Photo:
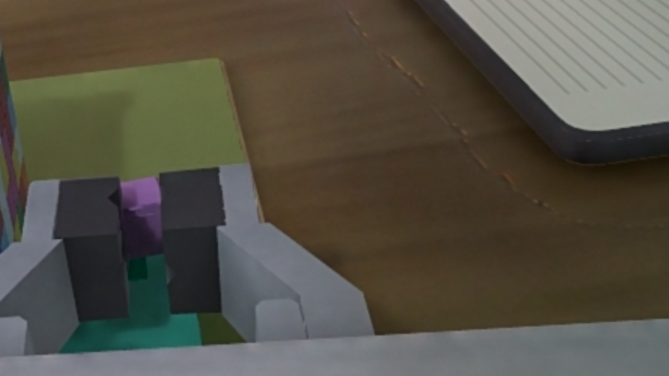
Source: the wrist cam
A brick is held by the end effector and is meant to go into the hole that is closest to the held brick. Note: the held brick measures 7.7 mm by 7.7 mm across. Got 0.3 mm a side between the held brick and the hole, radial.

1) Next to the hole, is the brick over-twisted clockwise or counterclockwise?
counterclockwise
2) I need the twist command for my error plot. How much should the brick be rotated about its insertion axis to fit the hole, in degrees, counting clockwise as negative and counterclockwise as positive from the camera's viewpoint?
-7.0°
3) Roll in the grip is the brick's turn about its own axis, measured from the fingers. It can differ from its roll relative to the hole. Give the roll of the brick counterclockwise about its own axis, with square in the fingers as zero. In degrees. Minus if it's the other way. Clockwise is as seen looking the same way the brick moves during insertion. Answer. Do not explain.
+9.6
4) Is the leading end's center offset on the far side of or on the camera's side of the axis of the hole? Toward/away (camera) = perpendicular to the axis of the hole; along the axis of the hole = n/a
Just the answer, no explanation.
Camera's side
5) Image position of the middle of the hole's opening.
(124, 267)
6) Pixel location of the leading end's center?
(145, 241)
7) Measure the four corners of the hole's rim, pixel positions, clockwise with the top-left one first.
(102, 255), (145, 251), (147, 279), (103, 283)
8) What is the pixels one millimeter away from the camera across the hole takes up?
3.4
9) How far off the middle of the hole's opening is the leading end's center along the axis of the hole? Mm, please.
12.8 mm
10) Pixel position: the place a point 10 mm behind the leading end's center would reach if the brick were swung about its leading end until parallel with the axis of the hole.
(140, 195)
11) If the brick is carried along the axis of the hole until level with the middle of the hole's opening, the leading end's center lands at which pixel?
(151, 296)
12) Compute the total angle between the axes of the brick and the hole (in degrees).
4.5°
